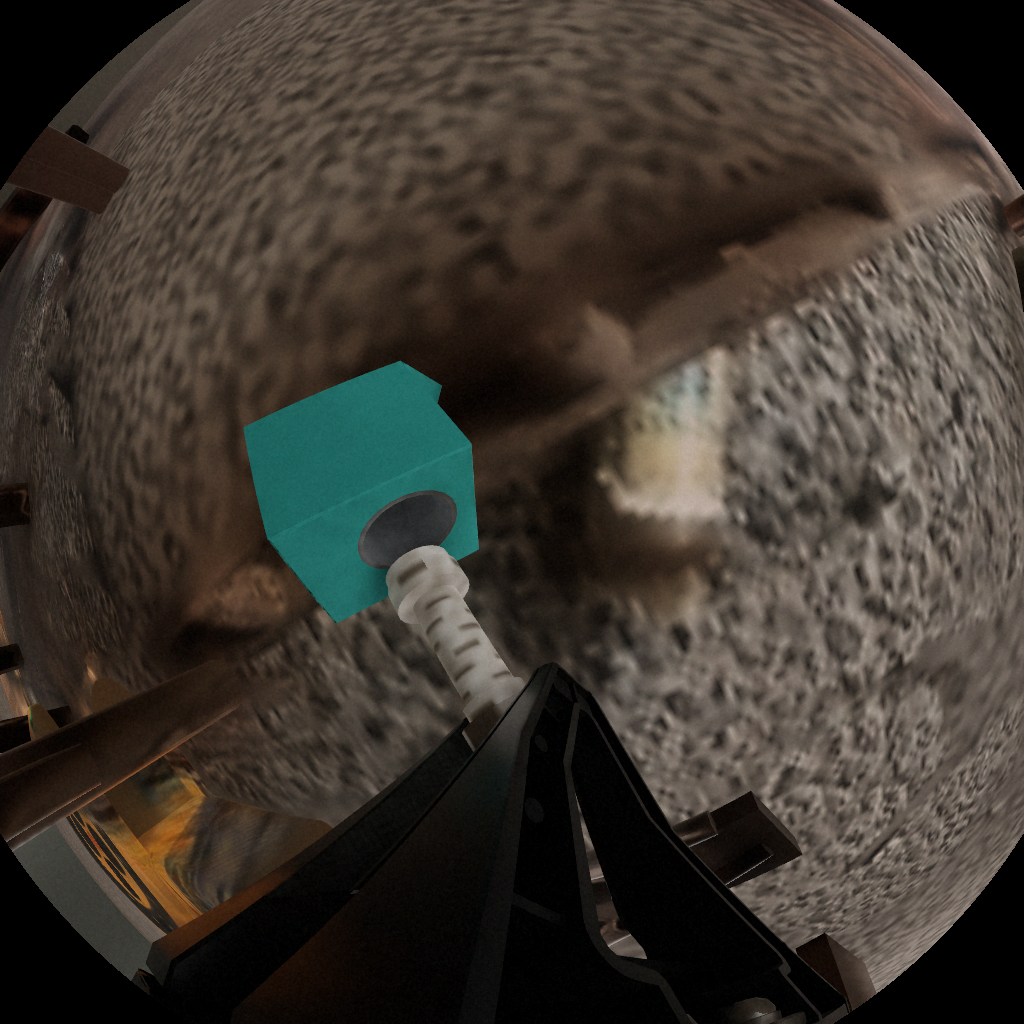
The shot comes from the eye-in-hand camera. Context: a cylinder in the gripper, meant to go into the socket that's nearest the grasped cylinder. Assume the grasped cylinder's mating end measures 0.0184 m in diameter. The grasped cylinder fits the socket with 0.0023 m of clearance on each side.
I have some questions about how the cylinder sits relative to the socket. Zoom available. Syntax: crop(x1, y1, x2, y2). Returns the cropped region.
crop(260, 430, 580, 750)
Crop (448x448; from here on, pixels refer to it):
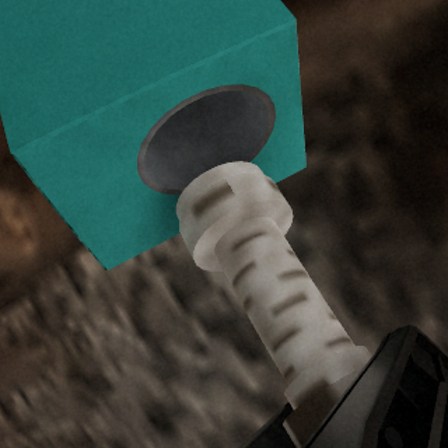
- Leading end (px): (219, 193)
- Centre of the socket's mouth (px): (208, 143)
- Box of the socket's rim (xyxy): [144, 90, 269, 189]
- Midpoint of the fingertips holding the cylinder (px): (365, 397)
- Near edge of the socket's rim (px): (187, 104)
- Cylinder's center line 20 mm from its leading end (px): (272, 285)
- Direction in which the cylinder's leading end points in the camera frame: [-0.53, -0.66, 0.54]
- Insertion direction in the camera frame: [-0.55, -0.68, 0.49]

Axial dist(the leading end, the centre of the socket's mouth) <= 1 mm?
No
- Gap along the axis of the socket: 4 mm
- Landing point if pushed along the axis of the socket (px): (208, 175)
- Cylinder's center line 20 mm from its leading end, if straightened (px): (275, 286)

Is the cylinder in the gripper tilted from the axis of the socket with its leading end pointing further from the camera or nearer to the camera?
Further

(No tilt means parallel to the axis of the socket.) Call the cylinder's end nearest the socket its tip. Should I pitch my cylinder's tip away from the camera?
No.

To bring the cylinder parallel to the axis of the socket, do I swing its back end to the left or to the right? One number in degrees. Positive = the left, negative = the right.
-1

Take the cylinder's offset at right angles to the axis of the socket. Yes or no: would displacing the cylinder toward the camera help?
Yes

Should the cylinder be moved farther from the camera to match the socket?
No
